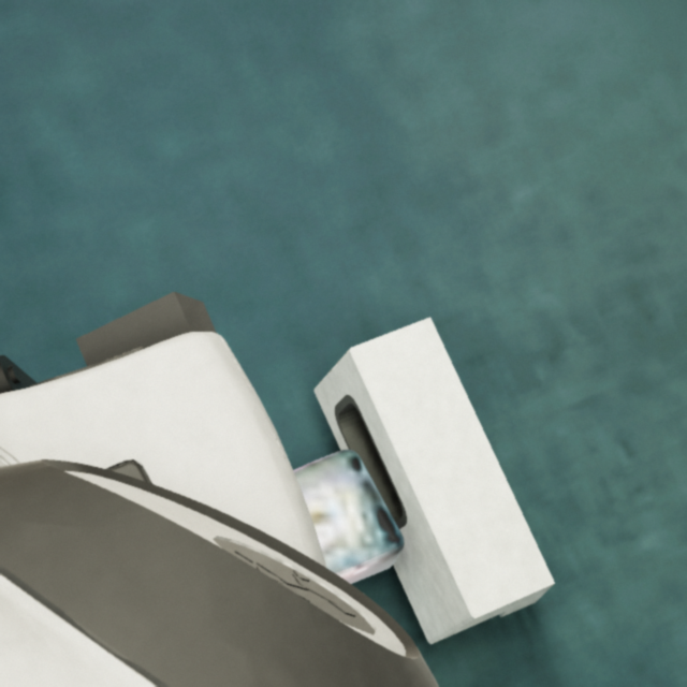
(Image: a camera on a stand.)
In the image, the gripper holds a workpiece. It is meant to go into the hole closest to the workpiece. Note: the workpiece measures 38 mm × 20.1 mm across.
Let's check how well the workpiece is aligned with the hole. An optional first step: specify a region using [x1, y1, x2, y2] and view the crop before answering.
[260, 357, 590, 687]
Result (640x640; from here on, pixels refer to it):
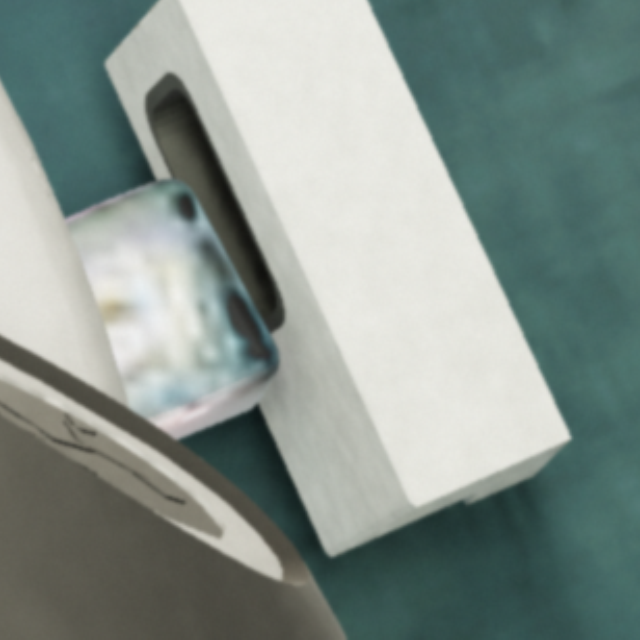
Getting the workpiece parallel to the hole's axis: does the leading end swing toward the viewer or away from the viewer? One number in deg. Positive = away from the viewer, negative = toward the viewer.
-1
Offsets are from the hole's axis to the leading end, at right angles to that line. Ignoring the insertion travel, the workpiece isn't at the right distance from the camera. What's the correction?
Bring it closer to the camera.
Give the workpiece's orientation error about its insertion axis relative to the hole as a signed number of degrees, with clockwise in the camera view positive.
-11°
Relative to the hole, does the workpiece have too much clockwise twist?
No.
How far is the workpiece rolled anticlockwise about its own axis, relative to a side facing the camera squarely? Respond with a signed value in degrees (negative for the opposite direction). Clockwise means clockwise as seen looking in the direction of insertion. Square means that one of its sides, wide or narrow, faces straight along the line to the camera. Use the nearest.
17
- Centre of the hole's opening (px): (213, 208)
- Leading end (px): (228, 283)
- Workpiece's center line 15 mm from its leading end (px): (147, 317)
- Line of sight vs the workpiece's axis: 69 degrees
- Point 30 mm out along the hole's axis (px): (47, 275)
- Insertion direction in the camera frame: [0.87, -0.33, 0.35]
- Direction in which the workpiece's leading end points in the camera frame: [0.87, -0.34, 0.36]
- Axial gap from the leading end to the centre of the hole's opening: 1 mm
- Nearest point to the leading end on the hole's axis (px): (206, 210)
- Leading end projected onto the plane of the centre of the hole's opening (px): (235, 280)
